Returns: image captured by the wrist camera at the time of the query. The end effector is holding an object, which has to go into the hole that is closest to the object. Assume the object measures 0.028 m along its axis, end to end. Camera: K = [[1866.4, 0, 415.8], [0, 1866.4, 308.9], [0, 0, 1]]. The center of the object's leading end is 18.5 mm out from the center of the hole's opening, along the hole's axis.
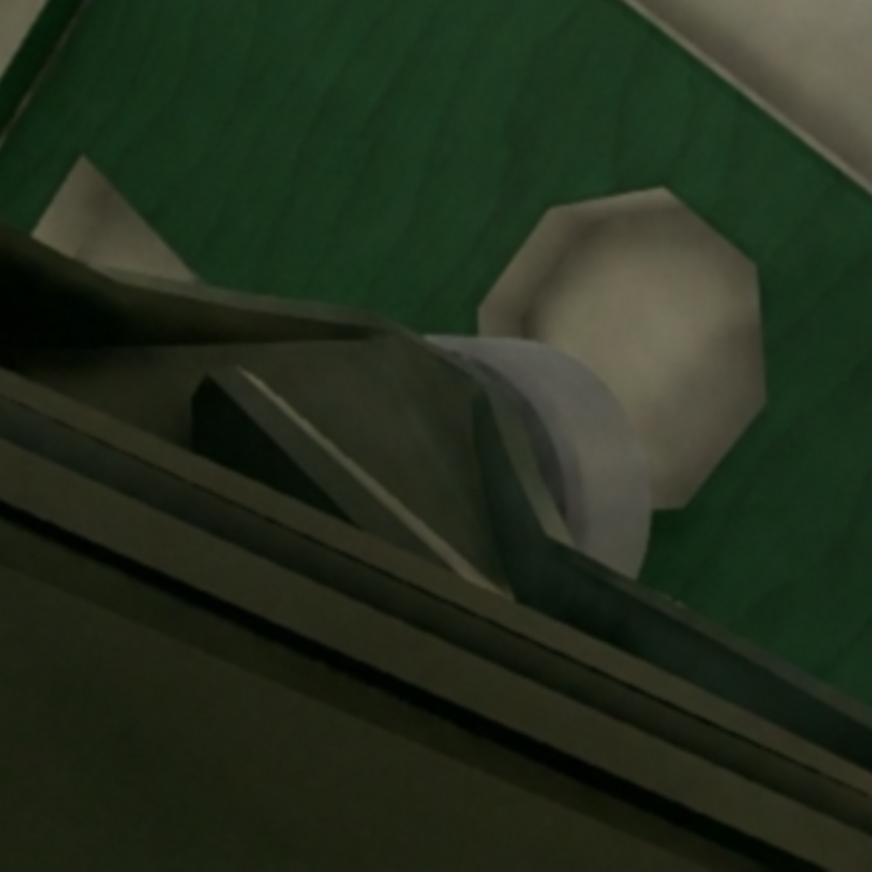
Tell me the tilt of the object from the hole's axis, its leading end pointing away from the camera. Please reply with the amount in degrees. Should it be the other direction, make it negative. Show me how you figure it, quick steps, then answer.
Leading end at (512, 498)
10 mm back along its center line: (446, 504)
If it were straight, that would be at (444, 493)
The difference has a component of 3.1 px toward the camera
At about 10.83 px/mm, that's 3.1 / 10.83 = 0.3 mm
Its back end leans asin(0.3 / 10) = 2° that way, so its leading end points away from the camera
So: 2

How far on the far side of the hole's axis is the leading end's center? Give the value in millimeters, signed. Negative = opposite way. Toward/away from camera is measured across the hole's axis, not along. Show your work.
Leading end at (512, 498), hole at (609, 351)
Gap along the axis ≈ 18.5 mm
Pushed straight in, it lands at (621, 506)
Its miss has a component of 33.0 px toward the camera
Scale that way ≈ 9.79 px/mm
Offset = 33.0 / 9.79 = 3.4 mm
So: -3.4

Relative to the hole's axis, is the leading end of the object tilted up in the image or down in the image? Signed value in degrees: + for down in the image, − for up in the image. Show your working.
Leading end at (512, 498)
10 mm back along its center line: (446, 504)
If it were straight, that would be at (444, 493)
The difference has a component of 10.8 px down in the image
At about 13.05 px/mm, that's 10.8 / 13.05 = 0.8 mm
Its back end leans asin(0.8 / 10) = 5° that way, so its leading end points up in the image
So: -5
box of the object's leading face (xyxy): [381, 339, 656, 659]
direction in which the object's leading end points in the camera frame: [0.55, 0.04, 0.83]
